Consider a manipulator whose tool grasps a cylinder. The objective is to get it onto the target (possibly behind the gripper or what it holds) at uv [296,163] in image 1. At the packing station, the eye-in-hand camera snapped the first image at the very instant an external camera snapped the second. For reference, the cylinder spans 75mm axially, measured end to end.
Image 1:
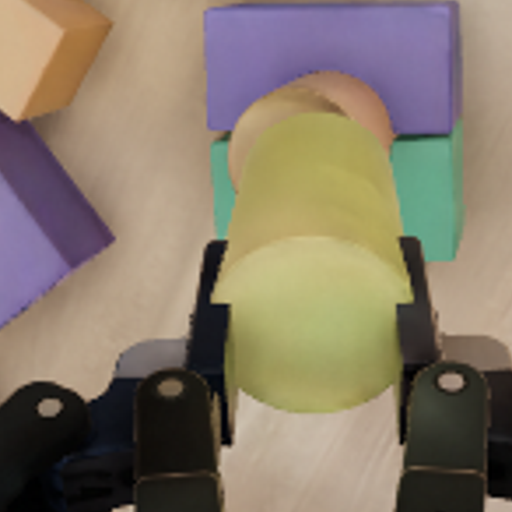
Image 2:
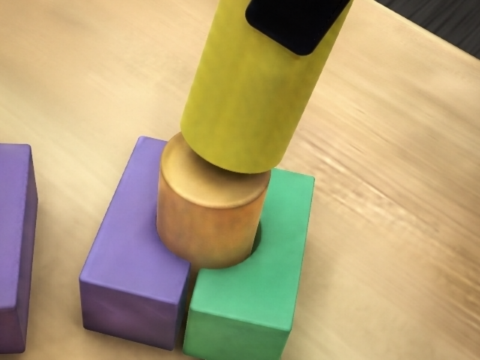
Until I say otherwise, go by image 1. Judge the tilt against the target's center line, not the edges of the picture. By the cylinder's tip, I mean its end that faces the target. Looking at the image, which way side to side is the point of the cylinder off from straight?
Left
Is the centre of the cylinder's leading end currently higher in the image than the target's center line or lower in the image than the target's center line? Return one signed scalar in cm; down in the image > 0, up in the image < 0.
0.3
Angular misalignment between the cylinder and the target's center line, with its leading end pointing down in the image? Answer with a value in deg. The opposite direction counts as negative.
-8
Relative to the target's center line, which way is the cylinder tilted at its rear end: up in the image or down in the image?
Down
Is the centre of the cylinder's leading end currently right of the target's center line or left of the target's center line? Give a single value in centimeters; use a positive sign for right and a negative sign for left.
0.7
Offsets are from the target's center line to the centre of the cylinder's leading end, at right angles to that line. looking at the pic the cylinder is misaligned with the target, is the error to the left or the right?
to the right
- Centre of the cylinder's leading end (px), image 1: (317, 182)
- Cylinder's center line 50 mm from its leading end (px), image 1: (314, 272)
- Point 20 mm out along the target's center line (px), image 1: (275, 180)
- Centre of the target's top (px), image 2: (216, 163)
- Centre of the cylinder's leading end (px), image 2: (232, 137)
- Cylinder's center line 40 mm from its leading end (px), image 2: (269, 41)
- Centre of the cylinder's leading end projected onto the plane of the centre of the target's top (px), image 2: (229, 150)
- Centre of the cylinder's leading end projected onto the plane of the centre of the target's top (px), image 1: (323, 176)
